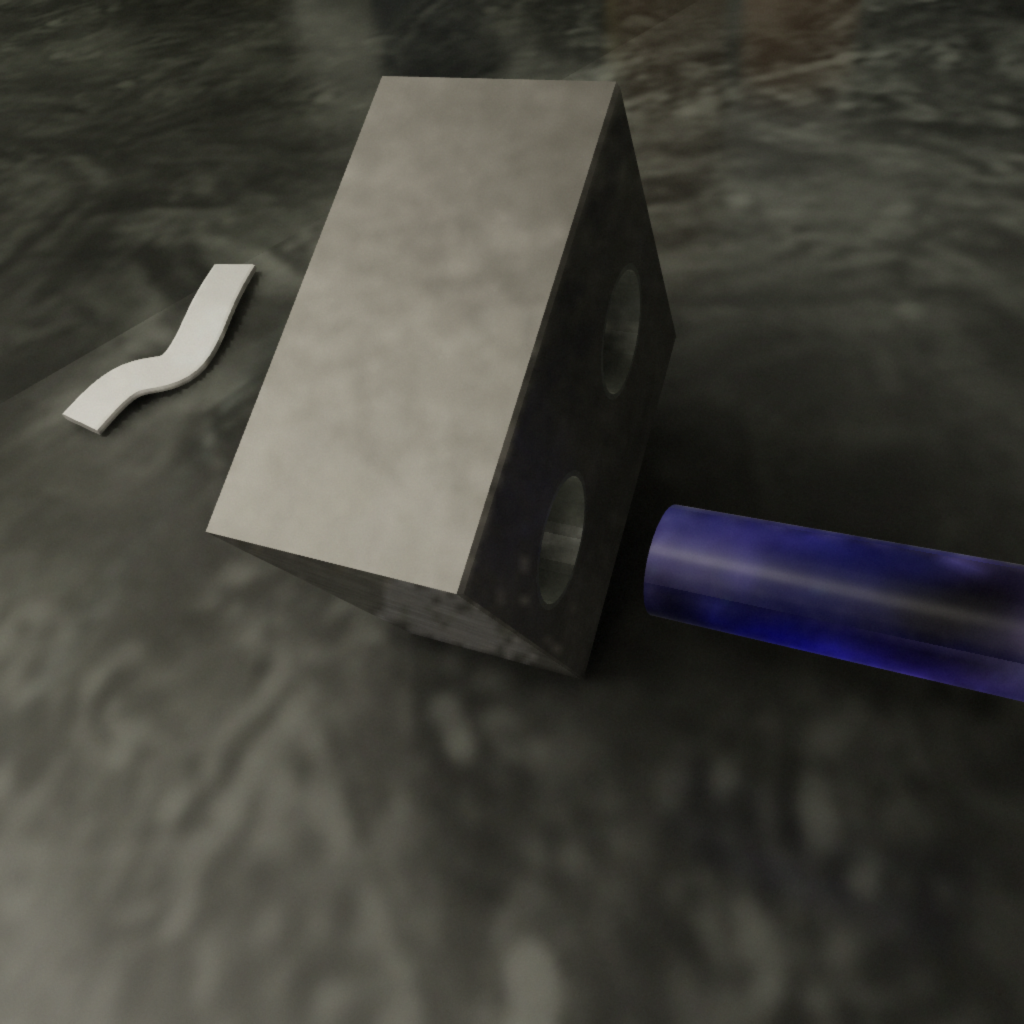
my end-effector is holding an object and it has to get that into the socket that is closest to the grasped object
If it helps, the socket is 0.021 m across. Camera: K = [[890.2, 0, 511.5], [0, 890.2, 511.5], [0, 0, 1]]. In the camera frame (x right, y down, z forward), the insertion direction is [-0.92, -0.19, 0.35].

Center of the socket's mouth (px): [562, 540]
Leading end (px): [661, 559]
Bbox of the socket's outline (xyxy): [538, 476, 584, 603]
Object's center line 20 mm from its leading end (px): [793, 583]
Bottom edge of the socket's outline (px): [549, 604]
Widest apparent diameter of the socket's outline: 130 px
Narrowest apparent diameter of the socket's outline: 37 px
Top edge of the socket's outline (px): [576, 476]
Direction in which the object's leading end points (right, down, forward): [-0.89, -0.15, 0.44]
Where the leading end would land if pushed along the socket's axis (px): [563, 538]
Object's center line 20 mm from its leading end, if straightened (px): [793, 588]

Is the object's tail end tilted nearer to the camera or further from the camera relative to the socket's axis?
Nearer

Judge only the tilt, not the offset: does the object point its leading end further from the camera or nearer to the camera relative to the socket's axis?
Further

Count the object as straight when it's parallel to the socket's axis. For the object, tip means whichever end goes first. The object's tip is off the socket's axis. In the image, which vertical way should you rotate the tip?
Up

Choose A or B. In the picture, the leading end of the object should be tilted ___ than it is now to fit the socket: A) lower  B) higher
B
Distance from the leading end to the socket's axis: 0.3 mm
